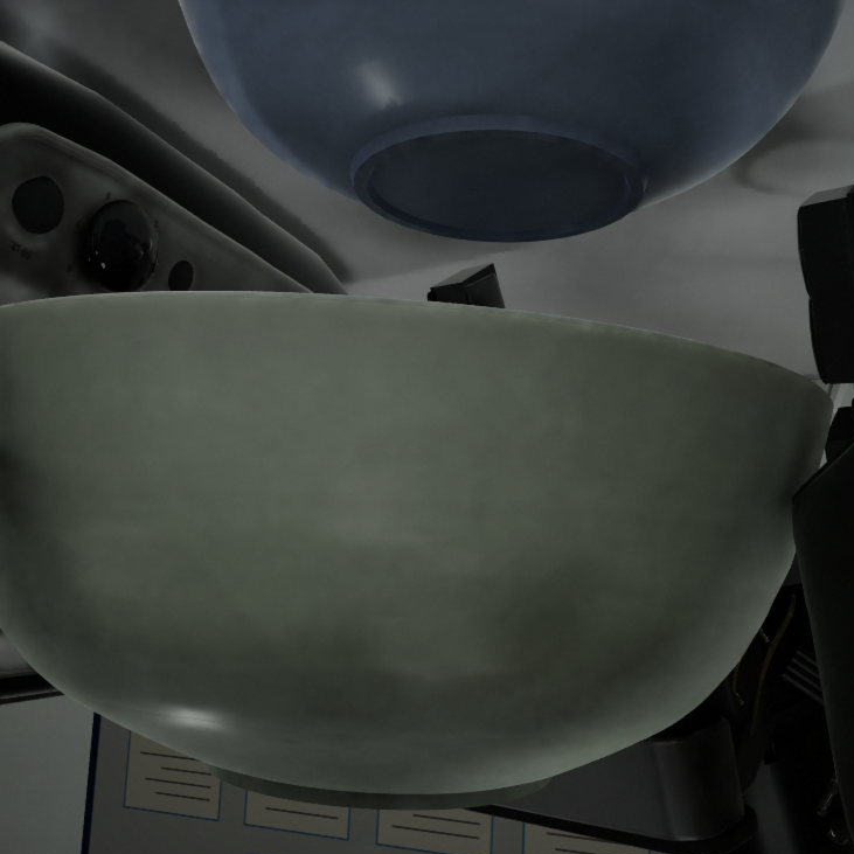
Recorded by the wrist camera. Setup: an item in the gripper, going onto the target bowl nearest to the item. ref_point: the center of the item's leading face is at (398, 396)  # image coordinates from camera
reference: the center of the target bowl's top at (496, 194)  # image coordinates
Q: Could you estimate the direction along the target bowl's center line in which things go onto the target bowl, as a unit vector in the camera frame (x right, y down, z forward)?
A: [0.05, -0.99, 0.11]
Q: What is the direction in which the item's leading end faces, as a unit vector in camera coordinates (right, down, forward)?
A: [0.06, -0.99, 0.10]
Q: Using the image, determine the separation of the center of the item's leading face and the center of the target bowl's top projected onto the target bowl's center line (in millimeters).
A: 41.7
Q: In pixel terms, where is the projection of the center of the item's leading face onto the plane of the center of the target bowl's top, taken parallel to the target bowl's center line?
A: (411, 149)
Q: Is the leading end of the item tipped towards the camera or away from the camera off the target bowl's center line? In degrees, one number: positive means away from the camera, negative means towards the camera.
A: -1.0
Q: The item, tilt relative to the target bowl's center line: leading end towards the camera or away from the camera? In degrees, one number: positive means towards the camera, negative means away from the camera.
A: 1.0
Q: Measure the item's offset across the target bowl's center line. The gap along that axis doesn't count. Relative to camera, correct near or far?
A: Far
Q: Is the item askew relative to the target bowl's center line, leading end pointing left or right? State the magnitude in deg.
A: 0.9° right
